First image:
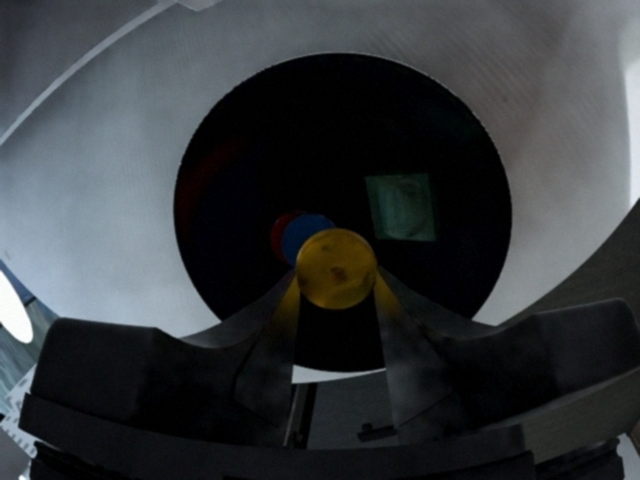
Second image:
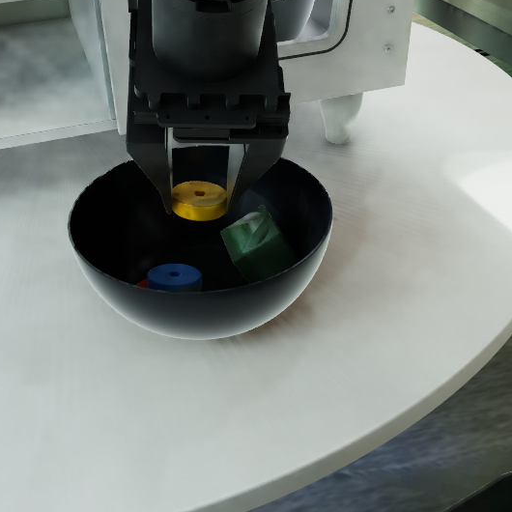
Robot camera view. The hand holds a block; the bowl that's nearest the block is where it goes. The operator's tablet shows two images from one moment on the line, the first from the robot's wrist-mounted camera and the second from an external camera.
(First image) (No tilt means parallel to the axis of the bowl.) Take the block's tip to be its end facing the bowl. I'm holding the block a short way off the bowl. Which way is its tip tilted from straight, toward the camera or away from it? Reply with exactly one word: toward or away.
away
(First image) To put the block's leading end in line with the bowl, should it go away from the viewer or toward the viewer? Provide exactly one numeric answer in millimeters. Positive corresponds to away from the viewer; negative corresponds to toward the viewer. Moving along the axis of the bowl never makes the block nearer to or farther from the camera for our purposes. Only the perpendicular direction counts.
-8.3
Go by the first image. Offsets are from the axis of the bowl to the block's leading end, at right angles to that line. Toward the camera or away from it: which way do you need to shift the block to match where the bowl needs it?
Toward
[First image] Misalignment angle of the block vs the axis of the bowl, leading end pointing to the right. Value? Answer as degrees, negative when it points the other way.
-6
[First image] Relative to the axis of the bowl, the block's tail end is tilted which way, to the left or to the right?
right
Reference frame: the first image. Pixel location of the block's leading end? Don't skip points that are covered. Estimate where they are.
(335, 265)
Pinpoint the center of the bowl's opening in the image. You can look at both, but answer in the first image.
(337, 244)
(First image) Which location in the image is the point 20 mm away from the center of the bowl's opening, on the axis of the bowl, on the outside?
(334, 264)
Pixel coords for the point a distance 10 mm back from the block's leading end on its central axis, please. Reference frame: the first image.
(336, 274)
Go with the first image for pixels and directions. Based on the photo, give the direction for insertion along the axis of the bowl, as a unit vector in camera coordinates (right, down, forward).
[0.12, -0.40, 0.91]
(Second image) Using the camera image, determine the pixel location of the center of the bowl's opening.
(199, 207)
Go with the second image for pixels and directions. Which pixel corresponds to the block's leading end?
(198, 207)
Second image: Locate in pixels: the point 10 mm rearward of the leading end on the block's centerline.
(199, 193)
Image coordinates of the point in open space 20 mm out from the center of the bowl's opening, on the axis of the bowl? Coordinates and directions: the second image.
(197, 181)
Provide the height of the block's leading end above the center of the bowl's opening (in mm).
5.3
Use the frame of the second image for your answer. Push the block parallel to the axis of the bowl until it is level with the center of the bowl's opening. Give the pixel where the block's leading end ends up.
(199, 214)
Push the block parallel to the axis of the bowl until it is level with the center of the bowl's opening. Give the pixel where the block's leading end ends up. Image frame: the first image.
(336, 260)
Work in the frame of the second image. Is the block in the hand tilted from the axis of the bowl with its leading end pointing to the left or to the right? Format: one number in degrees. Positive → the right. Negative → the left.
-7
